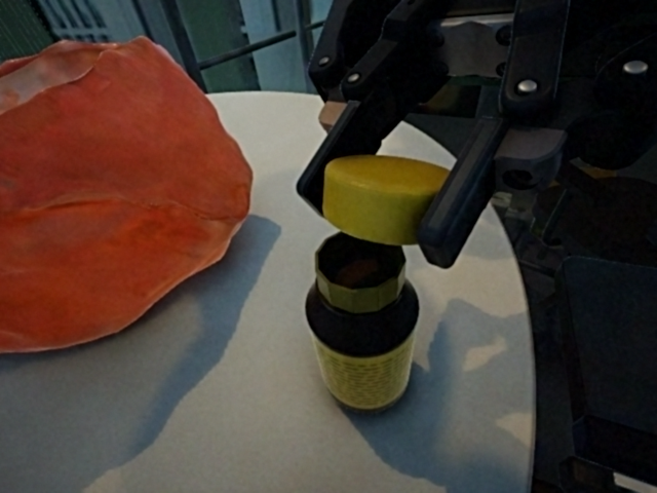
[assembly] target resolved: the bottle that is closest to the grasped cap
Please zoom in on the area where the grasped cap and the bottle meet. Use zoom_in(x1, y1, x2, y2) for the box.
zoom_in(220, 130, 490, 400)
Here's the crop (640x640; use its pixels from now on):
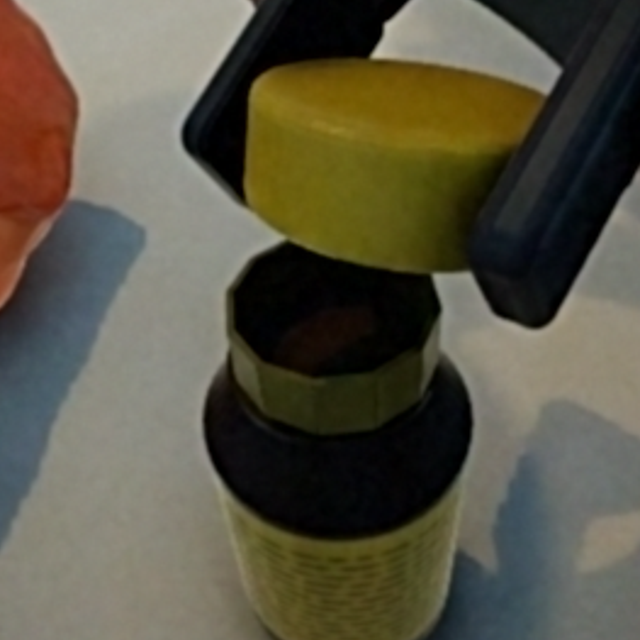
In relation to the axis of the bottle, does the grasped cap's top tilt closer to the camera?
No
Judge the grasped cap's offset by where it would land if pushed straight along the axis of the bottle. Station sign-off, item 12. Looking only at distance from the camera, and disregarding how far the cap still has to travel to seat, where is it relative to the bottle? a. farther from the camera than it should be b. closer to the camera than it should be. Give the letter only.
b
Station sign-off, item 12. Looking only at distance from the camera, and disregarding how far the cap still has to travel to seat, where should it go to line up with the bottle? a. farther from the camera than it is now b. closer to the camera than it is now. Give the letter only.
a
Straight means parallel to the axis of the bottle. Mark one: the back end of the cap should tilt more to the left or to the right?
left
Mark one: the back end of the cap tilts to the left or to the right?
right
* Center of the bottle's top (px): [329, 298]
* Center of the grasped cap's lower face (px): [392, 207]
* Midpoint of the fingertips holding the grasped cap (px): [340, 242]
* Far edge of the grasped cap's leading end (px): [381, 158]
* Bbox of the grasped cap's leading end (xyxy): [244, 157, 546, 279]
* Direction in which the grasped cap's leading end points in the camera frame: [-0.06, 0.88, 0.48]
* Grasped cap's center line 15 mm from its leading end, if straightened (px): [394, 114]
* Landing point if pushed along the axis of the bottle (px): [390, 313]
